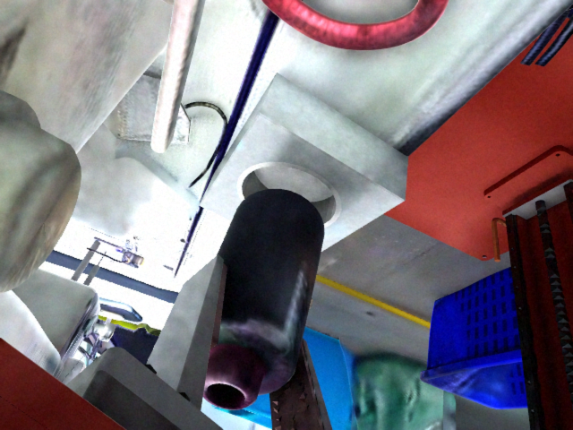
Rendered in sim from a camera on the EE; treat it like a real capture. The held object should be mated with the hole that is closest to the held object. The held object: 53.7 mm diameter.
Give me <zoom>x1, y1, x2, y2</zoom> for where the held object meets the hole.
<zoom>90, 60, 440, 410</zoom>
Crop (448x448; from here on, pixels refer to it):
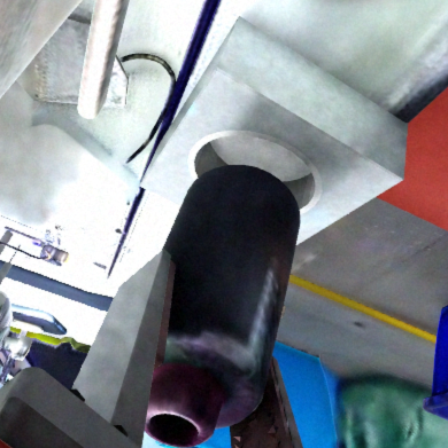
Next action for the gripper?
Swing the held object's rear end 22° away from the camera, pivoting on its leading end. Move the held object 2 mm towards the camera. Then push it straight in.
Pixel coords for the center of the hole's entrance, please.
[253, 179]
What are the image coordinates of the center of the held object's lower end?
[242, 211]
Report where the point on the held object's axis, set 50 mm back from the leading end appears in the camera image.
[219, 285]
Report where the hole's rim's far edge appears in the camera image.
[243, 210]
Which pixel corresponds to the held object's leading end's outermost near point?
[257, 165]
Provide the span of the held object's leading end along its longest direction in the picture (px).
110 px
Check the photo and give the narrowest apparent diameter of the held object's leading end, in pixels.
89 px
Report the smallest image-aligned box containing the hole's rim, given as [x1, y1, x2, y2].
[194, 135, 315, 215]
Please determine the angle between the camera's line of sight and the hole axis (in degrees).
54°
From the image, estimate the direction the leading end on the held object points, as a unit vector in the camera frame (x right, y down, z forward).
[0.16, -0.53, 0.83]
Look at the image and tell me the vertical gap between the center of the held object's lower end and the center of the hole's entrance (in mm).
18 mm
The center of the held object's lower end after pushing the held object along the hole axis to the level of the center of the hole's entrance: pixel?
[252, 181]
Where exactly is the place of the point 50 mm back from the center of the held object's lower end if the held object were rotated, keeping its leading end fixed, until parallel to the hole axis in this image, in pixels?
[212, 311]
